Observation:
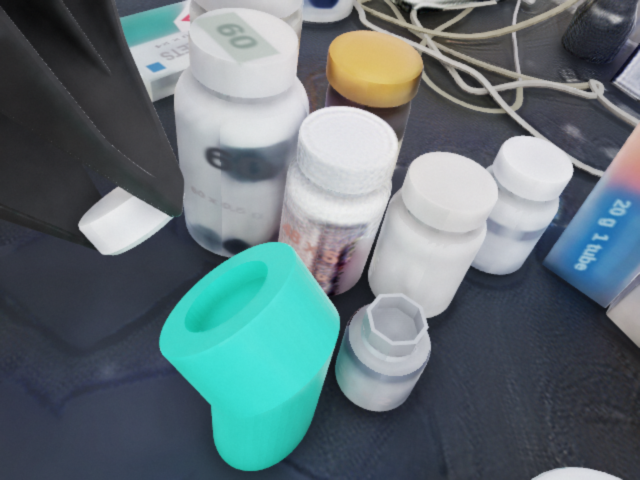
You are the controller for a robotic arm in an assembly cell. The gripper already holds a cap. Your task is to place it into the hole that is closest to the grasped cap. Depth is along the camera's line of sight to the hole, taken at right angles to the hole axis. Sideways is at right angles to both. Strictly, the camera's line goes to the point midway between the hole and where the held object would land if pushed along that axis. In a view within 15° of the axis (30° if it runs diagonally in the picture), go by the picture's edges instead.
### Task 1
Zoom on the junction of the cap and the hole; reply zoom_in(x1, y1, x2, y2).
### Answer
zoom_in(80, 140, 330, 390)
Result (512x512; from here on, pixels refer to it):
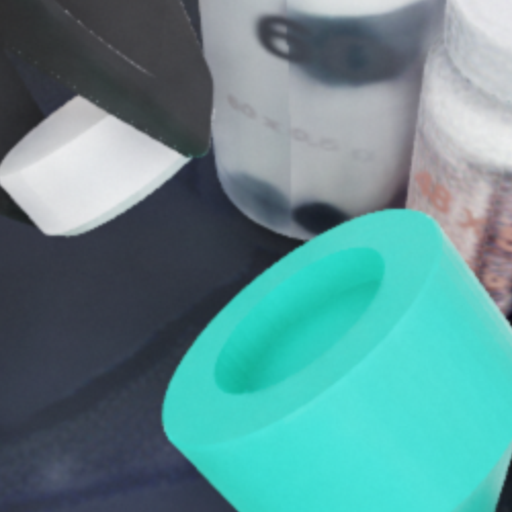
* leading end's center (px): (136, 176)
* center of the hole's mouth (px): (298, 316)
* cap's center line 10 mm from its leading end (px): (87, 116)
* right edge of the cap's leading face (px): (218, 115)
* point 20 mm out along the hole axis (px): (213, 213)
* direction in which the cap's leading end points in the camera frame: [0.50, 0.76, 0.42]
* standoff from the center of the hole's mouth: 29.9 mm
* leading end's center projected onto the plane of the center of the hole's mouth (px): (269, 333)
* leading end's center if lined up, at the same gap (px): (167, 157)
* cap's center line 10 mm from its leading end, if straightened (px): (86, 117)
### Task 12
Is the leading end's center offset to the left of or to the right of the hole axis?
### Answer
left
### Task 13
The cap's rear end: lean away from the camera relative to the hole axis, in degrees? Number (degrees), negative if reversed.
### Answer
-1
